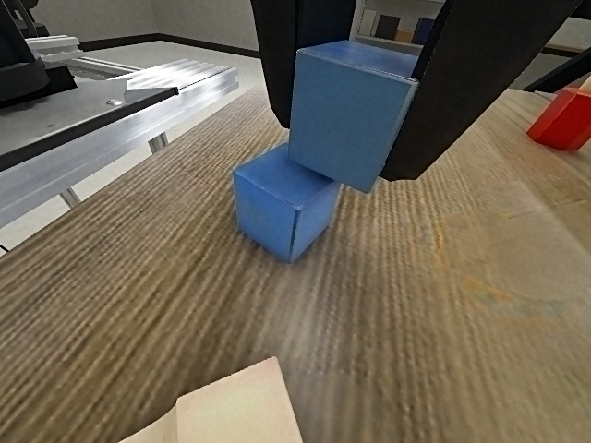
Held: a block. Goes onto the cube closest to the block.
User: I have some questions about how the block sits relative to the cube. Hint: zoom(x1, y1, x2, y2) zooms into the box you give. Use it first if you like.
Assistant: zoom(200, 0, 550, 350)
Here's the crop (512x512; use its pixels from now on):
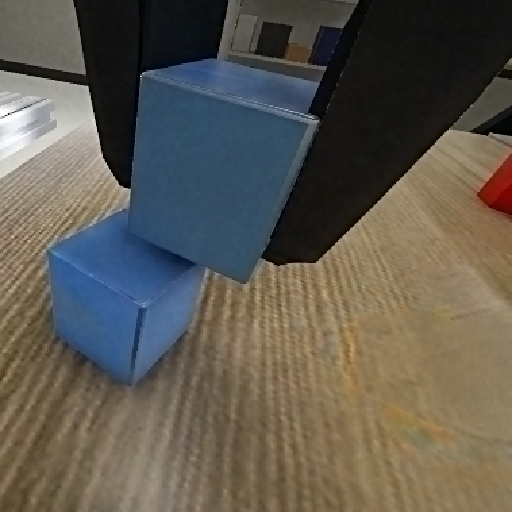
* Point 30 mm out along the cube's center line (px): [148, 100]
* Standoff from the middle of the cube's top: 5 mm
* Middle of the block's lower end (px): [210, 231]
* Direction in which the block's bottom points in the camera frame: [-0.11, 0.68, 0.73]
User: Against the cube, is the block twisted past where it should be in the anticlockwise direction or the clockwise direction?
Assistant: anticlockwise
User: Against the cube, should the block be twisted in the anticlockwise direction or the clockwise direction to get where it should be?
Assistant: clockwise
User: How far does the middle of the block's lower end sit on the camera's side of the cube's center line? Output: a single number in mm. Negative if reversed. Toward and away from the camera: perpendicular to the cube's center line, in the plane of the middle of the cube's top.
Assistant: -5
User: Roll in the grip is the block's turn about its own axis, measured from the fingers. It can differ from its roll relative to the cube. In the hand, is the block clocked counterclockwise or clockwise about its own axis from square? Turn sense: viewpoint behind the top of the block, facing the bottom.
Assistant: Counterclockwise
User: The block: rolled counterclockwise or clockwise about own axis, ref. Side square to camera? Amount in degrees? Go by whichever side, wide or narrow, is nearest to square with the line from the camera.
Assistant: Clockwise, 15 degrees
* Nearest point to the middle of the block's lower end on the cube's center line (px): [134, 228]
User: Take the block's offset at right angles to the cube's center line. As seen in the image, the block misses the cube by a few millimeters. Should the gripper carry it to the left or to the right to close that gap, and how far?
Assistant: To the left, 18 mm
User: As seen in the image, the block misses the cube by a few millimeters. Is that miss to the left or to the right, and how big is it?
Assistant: To the right, 18 mm
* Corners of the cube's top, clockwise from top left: [40, 247], [123, 206], [215, 248], [144, 307]
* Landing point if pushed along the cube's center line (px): [205, 249]
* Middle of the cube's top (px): [132, 247]
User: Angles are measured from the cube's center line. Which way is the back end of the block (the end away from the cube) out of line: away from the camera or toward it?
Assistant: Toward it
